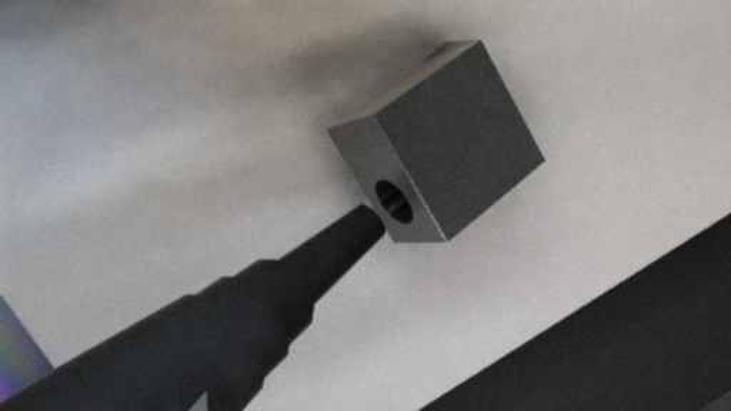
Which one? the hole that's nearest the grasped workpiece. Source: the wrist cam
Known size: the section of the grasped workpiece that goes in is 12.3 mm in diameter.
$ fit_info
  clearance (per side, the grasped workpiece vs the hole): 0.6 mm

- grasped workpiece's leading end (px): [371, 220]
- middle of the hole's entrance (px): [393, 201]
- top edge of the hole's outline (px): [377, 181]
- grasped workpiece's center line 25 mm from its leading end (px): [298, 279]
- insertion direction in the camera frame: [0.72, -0.55, 0.42]
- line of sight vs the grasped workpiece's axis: 66 degrees
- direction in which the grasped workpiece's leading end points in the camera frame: [0.71, -0.56, 0.42]
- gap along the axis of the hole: 7.3 mm
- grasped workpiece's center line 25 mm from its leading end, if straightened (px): [297, 277]
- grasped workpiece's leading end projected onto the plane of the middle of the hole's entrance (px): [392, 204]
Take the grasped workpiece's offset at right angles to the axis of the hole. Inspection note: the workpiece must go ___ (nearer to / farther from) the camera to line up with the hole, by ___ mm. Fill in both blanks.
Nearer to, 1.8 mm
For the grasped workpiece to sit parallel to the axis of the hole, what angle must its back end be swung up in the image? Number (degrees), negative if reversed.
1
